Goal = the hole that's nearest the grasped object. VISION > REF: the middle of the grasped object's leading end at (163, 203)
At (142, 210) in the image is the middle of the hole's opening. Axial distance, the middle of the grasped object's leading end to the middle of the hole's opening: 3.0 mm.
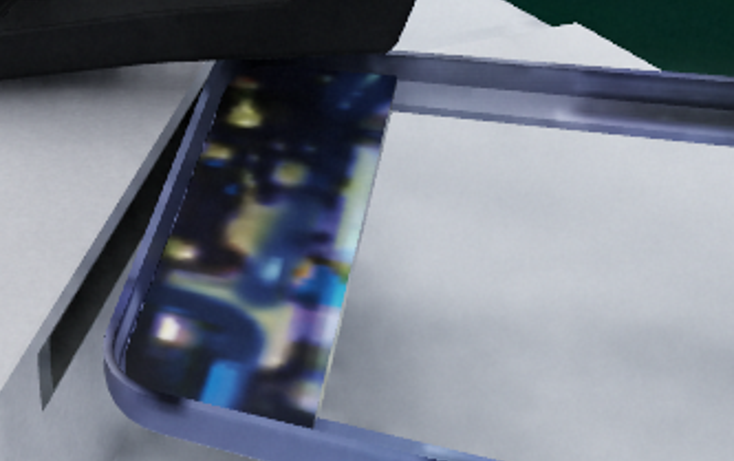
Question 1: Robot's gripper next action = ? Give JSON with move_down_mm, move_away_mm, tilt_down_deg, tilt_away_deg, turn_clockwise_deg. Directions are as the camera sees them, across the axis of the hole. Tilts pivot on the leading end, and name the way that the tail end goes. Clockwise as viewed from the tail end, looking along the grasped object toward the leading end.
{"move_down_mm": 1.6, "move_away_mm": 0.7, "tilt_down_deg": 0, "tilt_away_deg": -1, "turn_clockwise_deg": 11}
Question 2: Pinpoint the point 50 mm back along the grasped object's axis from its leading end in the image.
(580, 270)
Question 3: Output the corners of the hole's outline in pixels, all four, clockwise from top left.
(210, 72), (211, 116), (52, 392), (48, 338)
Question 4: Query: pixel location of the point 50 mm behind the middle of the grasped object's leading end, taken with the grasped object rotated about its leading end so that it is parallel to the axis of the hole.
(580, 272)
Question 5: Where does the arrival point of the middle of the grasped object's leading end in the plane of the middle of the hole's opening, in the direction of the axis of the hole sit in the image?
(142, 200)
